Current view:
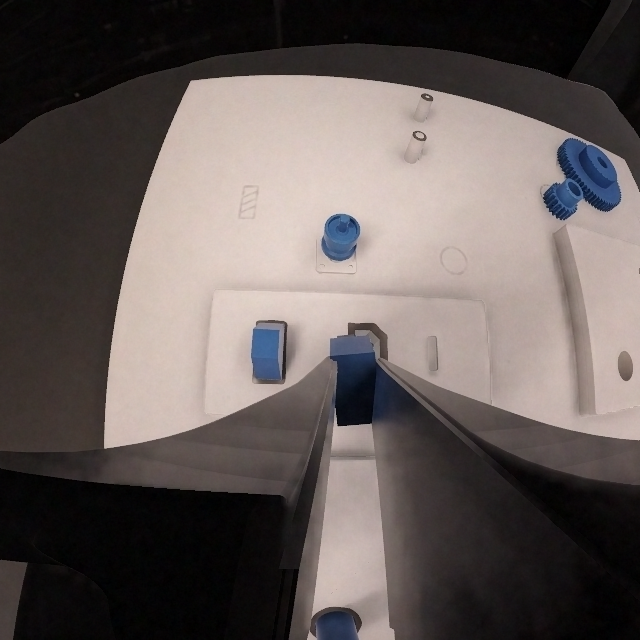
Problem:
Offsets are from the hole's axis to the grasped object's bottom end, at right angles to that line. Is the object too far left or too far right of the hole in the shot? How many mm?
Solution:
Left, 8.5 mm
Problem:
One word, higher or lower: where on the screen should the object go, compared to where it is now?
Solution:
higher
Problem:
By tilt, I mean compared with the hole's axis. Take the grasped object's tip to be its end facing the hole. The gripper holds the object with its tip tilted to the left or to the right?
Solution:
The tip is tilted to the right.
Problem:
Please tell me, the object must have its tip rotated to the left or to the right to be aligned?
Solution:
To the left.
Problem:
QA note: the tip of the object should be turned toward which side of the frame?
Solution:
Left
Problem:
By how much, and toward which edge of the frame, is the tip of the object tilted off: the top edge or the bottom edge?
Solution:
28° toward the top edge
